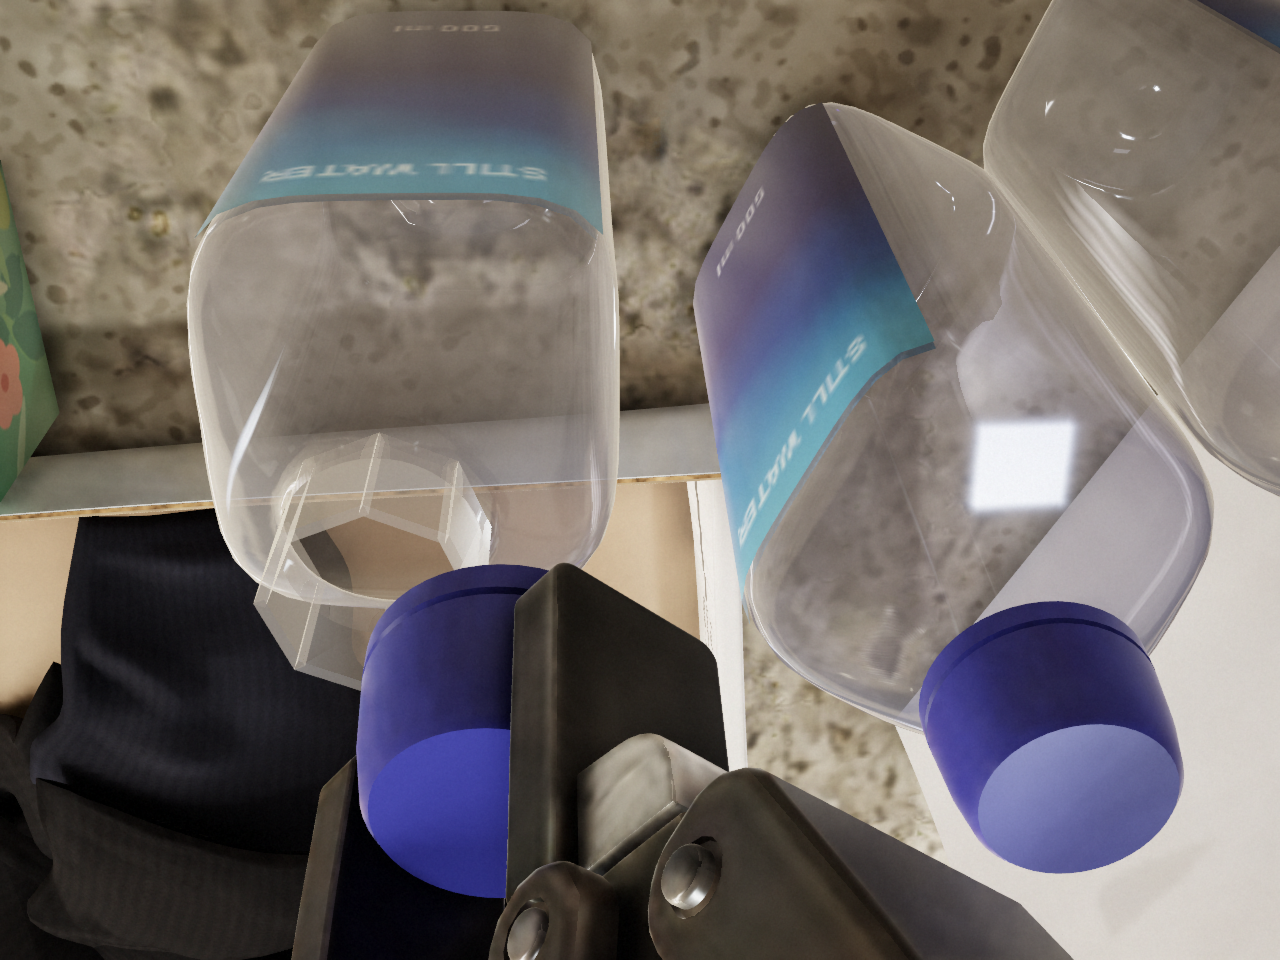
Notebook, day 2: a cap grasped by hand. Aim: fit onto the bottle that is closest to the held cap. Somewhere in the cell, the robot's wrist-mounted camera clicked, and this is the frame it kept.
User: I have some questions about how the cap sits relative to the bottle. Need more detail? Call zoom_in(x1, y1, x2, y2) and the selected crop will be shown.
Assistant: zoom_in(210, 160, 970, 920)
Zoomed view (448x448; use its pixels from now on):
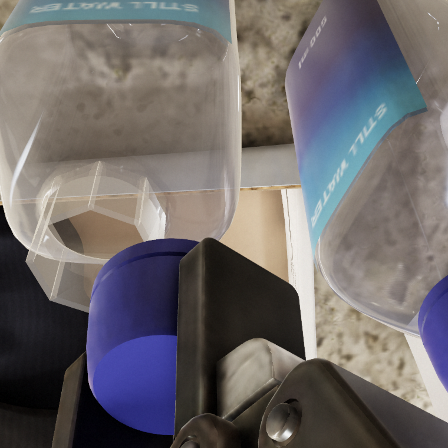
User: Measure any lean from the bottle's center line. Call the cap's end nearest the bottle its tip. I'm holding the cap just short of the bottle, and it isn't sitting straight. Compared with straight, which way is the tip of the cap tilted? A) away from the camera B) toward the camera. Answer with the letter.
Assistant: B
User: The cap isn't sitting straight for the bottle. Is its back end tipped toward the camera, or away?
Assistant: Away
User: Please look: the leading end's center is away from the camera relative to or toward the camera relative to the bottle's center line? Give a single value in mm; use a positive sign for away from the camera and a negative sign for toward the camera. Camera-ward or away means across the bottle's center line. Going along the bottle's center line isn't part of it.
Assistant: +0.8
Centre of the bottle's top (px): (94,261)
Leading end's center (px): (176,299)
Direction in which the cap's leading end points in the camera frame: [0.00, -0.59, 0.81]
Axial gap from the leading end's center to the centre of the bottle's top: 8.3 mm
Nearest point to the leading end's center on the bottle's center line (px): (89,286)
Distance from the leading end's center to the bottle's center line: 16.4 mm
